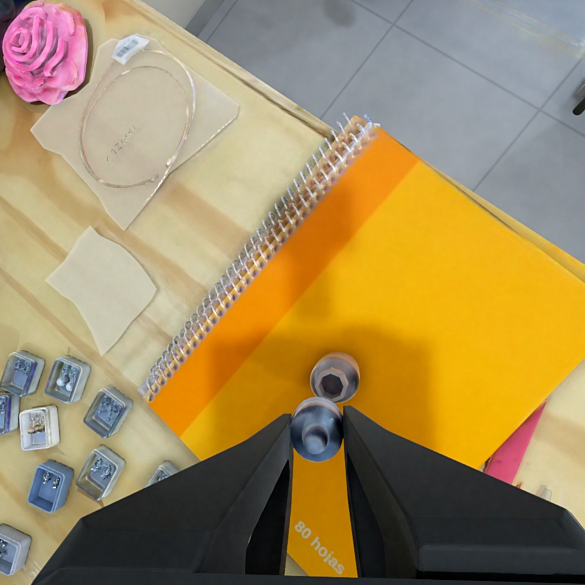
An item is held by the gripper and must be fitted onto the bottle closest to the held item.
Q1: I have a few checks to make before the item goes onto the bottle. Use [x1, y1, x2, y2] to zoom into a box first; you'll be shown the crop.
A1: [260, 330, 390, 460]
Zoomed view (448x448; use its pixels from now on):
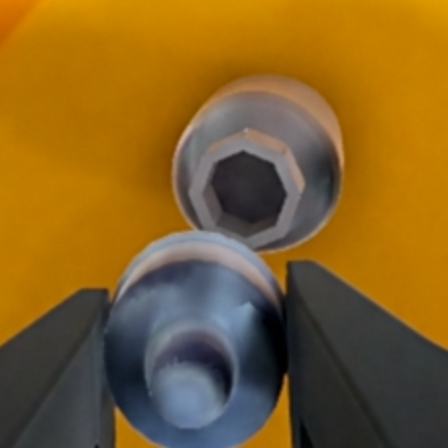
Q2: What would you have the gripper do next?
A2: Swing the item's back end 6 deg to the left and 3 deg toward the bottom of the picture, pivoting on its leading end. Move the item 1 mm to the right and 7 mm toward the top of the picture. Then slide it straight on.
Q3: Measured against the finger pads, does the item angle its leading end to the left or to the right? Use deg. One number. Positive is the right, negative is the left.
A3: 1
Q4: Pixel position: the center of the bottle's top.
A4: (244,193)
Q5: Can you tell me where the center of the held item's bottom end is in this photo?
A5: (201,325)
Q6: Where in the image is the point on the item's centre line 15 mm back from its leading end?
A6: (194,366)
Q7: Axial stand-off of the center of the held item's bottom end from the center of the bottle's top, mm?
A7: Unclear when looking along the axis: roughly 19 to 35 mm. A look from the side would settle it.
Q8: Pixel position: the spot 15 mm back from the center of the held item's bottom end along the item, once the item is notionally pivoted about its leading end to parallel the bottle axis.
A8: (176,376)
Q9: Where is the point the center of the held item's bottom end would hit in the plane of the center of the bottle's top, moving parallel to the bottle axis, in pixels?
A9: (235,255)
